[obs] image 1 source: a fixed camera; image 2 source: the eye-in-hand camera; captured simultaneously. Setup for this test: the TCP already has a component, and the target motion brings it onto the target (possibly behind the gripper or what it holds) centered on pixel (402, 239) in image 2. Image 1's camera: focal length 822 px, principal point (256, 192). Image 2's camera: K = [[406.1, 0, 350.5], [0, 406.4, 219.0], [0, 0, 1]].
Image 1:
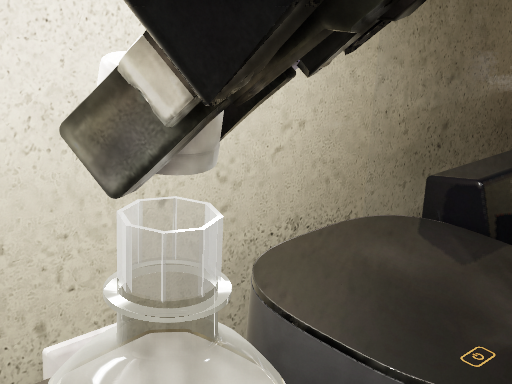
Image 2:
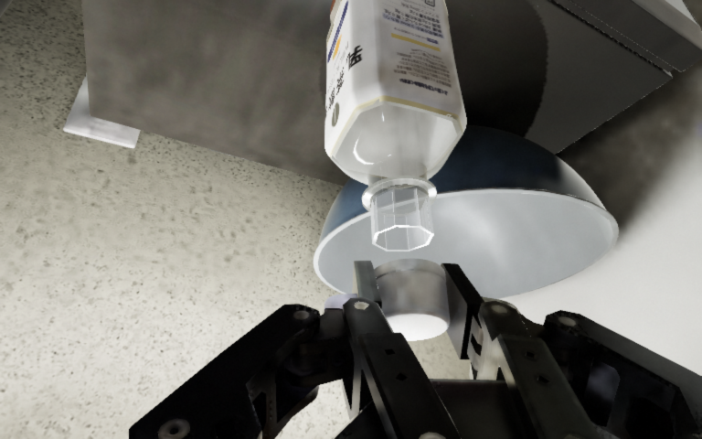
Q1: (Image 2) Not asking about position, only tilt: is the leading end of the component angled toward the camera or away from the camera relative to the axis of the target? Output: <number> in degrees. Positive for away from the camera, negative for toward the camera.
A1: 8
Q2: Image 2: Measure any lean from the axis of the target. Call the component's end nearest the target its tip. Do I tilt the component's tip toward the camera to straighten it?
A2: Yes.
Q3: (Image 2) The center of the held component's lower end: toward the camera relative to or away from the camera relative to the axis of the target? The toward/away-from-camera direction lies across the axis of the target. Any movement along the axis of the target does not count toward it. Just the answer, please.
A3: Away
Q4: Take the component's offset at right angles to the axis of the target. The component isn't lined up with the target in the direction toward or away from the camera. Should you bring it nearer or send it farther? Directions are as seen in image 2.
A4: Nearer
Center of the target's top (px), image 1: (170, 213)
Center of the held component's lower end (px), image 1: (153, 152)
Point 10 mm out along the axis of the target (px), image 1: (170, 174)
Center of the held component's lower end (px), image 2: (406, 277)
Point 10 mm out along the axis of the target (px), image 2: (404, 261)
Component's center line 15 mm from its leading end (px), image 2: (409, 311)
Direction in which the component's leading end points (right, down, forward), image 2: [0.00, -0.80, 0.60]
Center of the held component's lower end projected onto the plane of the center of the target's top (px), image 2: (403, 243)
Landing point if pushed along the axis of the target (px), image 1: (153, 212)
